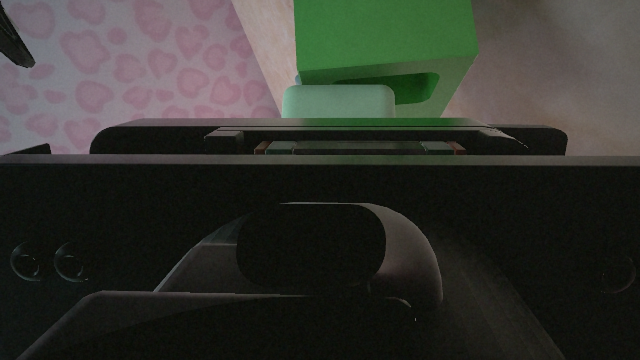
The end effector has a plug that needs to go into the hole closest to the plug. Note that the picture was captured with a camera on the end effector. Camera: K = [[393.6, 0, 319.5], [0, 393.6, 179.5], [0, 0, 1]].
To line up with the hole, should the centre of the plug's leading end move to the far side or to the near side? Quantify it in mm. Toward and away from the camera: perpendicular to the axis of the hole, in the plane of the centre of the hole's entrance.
far side, 5.5 mm
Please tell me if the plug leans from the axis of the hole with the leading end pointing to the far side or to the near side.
far side
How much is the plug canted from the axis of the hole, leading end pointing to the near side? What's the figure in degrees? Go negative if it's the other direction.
-7.0
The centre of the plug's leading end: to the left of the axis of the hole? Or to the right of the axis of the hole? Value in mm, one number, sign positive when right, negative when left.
-17.3
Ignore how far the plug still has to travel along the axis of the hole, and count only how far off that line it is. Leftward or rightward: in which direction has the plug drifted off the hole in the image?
Leftward
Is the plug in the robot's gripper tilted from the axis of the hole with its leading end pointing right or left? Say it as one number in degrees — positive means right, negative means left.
4.0
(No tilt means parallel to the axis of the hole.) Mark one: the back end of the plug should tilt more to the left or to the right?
right
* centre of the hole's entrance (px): (381, 92)
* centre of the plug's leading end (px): (338, 100)
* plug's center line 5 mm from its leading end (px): (338, 111)
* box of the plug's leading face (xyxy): [283, 81, 394, 116]
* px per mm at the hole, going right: 2.5
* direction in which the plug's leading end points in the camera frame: [0.03, -0.94, 0.33]
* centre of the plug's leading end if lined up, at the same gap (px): (382, 101)
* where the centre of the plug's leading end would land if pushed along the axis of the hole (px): (337, 91)
